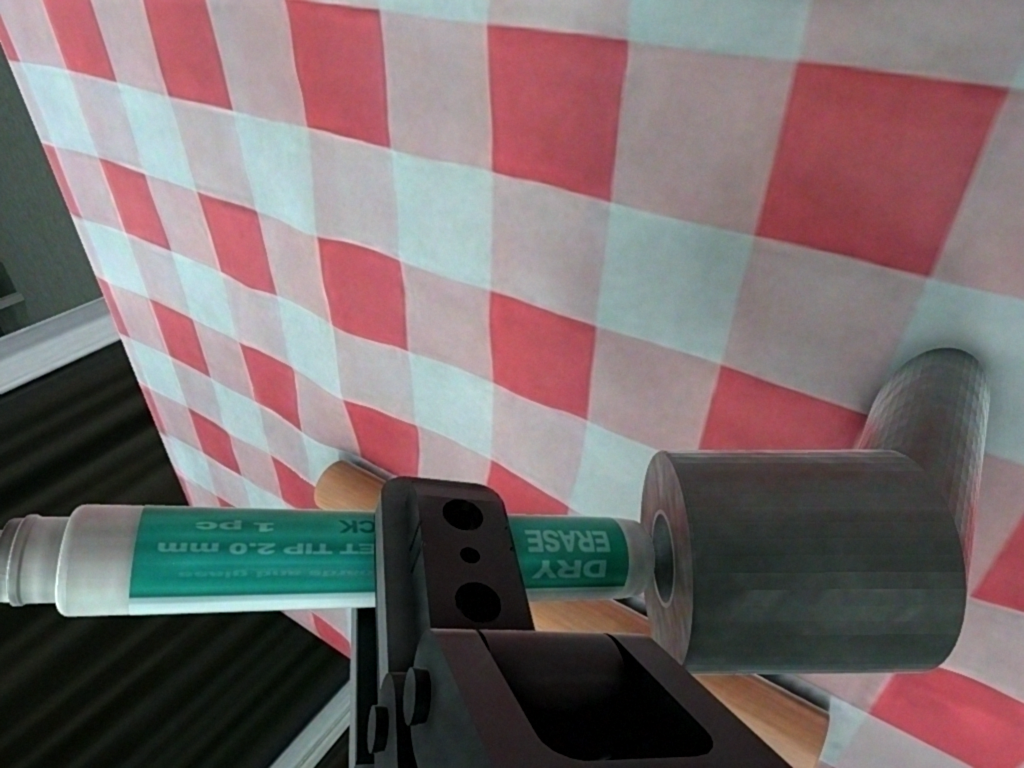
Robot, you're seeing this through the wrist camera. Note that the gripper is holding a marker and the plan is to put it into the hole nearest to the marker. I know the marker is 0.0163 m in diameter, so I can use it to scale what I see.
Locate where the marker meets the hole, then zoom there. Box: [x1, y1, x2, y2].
[480, 460, 700, 680]
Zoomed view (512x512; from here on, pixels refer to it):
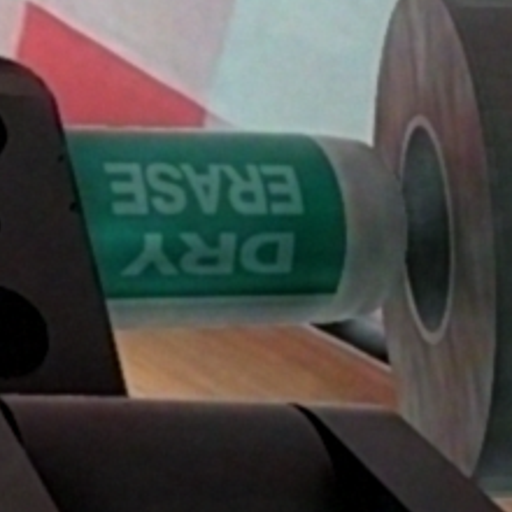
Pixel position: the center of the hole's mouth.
(424, 227)
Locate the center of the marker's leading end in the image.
(362, 226)
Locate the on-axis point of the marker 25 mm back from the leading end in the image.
(107, 227)
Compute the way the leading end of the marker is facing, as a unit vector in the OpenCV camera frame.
[0.92, 0.10, 0.39]
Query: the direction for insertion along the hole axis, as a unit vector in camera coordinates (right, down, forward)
[1.00, 0.00, 0.02]
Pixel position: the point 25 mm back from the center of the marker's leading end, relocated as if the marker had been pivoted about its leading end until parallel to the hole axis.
(82, 227)
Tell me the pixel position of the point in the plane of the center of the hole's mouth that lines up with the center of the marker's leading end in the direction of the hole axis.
(412, 225)
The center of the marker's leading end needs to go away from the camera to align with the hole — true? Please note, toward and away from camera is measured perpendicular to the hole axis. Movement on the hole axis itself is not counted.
No
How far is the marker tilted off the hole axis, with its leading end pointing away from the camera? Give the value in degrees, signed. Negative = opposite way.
22
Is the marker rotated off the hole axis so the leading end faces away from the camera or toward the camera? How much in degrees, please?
Away, 22°
